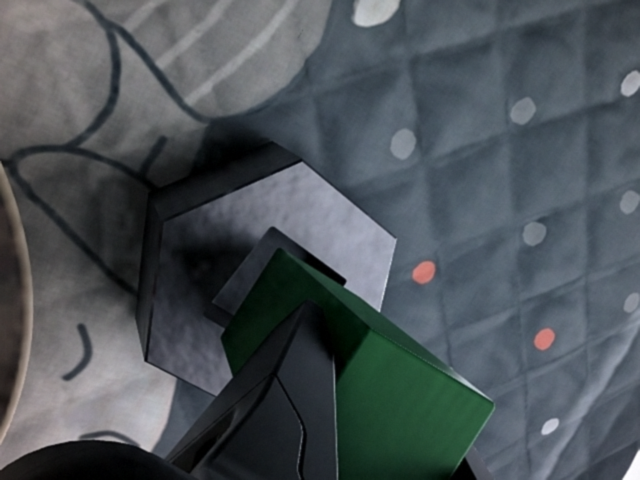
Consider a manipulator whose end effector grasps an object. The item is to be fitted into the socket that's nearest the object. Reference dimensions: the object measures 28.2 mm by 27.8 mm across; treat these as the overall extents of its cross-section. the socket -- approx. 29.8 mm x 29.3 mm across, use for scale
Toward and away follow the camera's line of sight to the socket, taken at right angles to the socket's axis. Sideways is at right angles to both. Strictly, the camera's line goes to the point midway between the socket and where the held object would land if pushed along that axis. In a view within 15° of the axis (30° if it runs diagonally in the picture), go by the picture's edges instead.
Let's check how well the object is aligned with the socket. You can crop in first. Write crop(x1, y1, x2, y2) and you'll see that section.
crop(90, 120, 450, 480)
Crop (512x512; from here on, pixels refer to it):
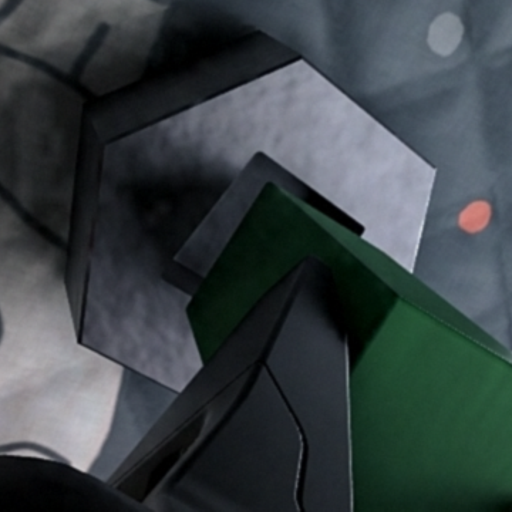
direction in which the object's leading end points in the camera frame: [-0.26, -0.17, 0.95]
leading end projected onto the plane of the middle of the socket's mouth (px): (276, 266)
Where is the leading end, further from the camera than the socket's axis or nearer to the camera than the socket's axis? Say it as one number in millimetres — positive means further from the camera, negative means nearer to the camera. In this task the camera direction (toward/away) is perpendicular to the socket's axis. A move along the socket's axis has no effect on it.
3.8
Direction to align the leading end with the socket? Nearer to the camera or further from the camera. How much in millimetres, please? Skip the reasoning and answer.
nearer, 3.8 mm
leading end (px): (287, 280)
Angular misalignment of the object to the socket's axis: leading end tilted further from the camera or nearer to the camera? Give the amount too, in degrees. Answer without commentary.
further, 12°
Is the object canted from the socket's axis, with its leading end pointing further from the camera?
yes
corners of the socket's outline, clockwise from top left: (258, 149), (367, 228), (275, 345), (158, 277)
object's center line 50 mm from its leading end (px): (371, 393)
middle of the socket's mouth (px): (267, 251)
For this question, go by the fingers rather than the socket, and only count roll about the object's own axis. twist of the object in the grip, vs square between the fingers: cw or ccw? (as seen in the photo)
ccw
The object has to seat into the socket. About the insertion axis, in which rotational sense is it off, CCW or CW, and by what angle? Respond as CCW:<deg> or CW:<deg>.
CCW:4
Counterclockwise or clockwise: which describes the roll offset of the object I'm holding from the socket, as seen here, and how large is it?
Counterclockwise, 4°.
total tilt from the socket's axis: 12°
